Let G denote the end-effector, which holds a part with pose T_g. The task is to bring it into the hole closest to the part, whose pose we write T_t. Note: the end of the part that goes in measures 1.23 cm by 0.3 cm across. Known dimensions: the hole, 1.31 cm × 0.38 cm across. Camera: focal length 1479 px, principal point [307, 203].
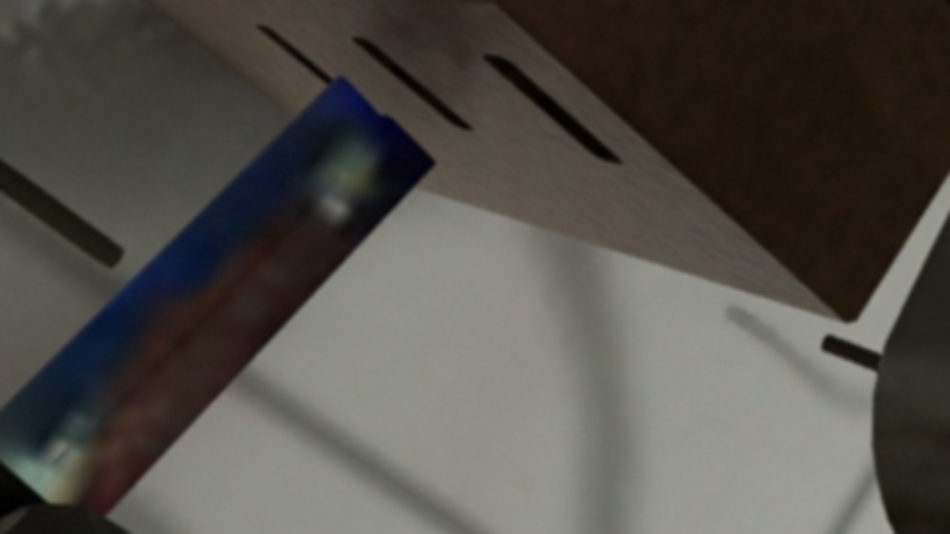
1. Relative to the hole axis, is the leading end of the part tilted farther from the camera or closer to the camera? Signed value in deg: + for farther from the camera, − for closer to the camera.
-1.4

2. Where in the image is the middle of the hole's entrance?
[413, 84]

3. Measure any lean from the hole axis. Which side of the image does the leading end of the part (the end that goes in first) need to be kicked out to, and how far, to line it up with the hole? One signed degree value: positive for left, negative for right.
9.7°

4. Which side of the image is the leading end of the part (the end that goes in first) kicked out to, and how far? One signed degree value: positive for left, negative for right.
-9.7°

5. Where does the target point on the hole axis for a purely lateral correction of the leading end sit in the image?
[393, 113]

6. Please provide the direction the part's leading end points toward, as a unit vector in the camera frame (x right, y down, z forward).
[0.69, -0.72, 0.08]

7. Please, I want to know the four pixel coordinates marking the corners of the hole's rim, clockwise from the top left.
[347, 36], [367, 38], [478, 133], [456, 127]

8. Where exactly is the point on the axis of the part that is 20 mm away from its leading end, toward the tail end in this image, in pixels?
[222, 290]

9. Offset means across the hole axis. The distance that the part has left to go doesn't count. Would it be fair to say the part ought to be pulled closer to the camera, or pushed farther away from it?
pulled

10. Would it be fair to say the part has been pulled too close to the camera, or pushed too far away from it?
pushed

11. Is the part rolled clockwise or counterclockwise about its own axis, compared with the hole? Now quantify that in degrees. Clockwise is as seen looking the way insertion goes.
7.9° counterclockwise

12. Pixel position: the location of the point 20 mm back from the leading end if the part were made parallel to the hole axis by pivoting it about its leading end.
[254, 316]

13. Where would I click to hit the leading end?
[390, 116]
